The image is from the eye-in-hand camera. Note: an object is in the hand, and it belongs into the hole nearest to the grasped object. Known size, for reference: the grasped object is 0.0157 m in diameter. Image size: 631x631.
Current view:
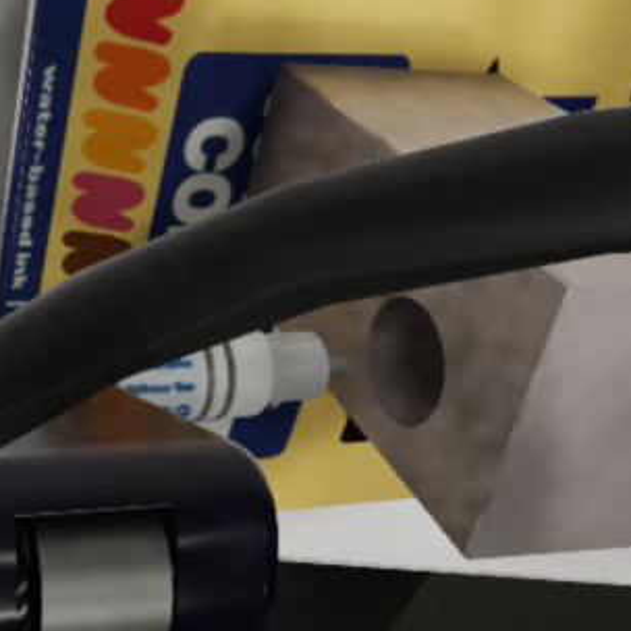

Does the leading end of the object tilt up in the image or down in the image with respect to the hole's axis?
Up

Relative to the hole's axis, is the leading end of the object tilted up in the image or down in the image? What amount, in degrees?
2 degrees up

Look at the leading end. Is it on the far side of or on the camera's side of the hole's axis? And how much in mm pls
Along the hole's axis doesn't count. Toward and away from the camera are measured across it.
13 mm to the far side

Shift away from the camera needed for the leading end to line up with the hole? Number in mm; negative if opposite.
-13

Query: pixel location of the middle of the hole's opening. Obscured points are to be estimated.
[403, 361]

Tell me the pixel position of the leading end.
[351, 363]

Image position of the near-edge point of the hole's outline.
[444, 360]

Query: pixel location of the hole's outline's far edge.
[366, 362]

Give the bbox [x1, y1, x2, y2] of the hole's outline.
[366, 296, 444, 426]

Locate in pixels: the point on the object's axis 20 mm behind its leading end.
[248, 368]

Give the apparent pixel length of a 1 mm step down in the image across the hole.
6.2

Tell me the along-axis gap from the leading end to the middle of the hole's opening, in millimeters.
2

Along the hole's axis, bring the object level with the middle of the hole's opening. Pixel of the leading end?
[359, 363]

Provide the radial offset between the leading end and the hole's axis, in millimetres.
13
